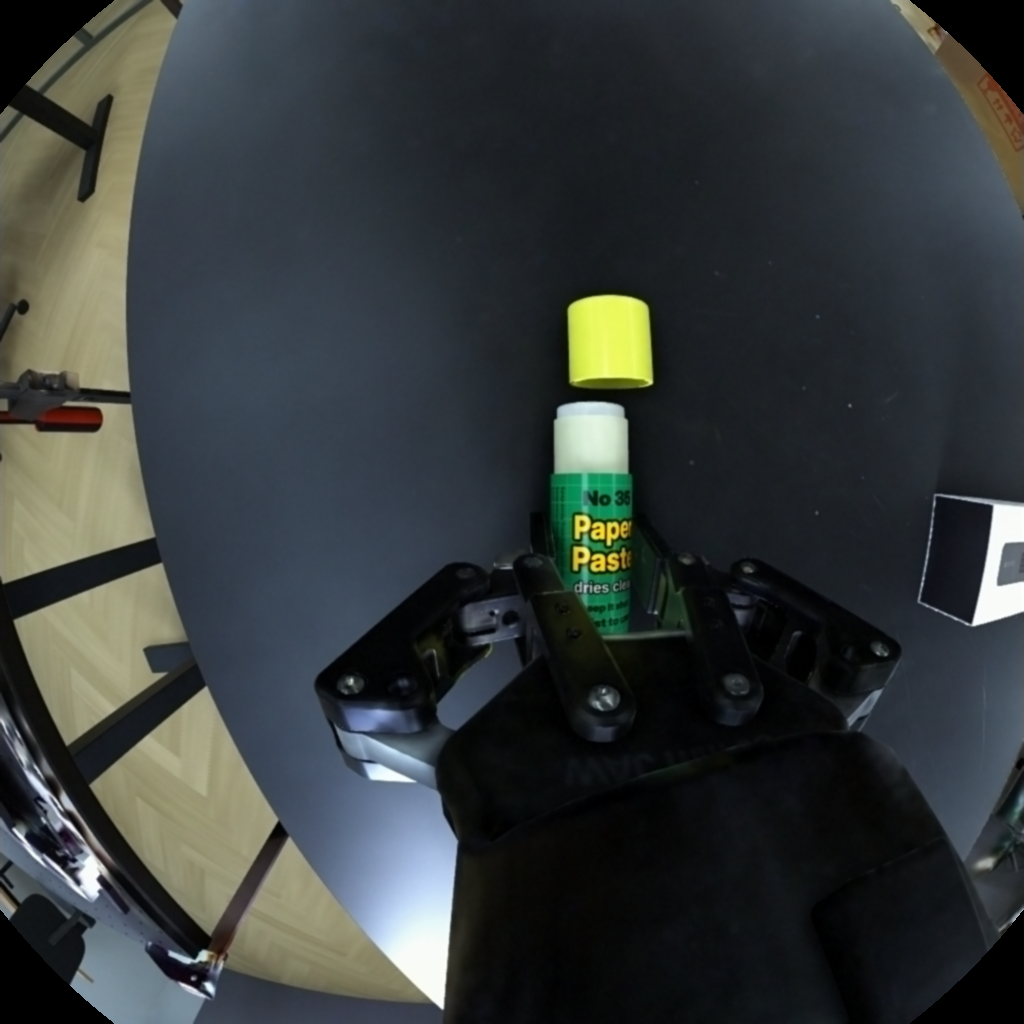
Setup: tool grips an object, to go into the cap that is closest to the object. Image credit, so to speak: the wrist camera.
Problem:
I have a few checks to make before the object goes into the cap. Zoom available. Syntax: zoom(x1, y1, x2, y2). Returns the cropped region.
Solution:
zoom(400, 270, 780, 650)
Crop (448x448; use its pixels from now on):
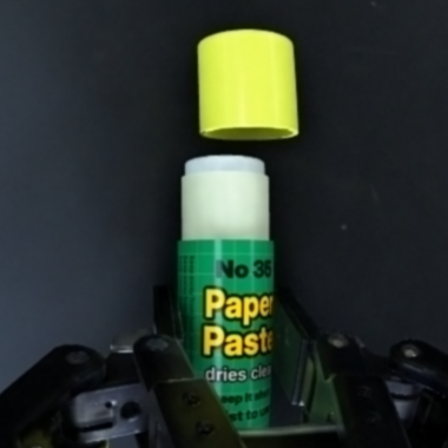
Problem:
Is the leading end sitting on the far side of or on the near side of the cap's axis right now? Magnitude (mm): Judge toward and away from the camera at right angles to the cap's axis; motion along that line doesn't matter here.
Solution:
Can't tell exactly from this view: probably between 3 mm to the near side and 9 mm to the far side. I'd look again from closer, or from another side.
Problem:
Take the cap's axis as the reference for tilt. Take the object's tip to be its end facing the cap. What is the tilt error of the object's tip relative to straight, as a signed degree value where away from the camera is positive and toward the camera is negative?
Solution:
+5°
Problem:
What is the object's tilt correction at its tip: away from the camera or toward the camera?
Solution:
The tip needs 5° toward the camera.
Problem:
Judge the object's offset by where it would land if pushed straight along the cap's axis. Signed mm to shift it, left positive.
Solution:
-8 mm
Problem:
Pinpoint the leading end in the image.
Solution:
[224, 162]
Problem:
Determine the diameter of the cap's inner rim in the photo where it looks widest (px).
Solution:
89 px
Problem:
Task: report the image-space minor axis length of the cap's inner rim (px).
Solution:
13 px
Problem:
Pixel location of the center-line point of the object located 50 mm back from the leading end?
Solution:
[225, 323]
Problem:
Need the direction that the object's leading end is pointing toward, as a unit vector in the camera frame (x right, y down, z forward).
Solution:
[0.00, -1.00, -0.05]
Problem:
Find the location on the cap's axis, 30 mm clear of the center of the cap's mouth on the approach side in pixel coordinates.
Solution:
[250, 230]
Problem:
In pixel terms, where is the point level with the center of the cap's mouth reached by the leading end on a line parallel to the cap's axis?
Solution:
[224, 134]
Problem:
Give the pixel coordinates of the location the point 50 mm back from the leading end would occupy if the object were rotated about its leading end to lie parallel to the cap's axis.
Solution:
[225, 320]
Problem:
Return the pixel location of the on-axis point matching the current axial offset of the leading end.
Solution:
[249, 161]
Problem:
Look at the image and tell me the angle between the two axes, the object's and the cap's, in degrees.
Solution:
5°
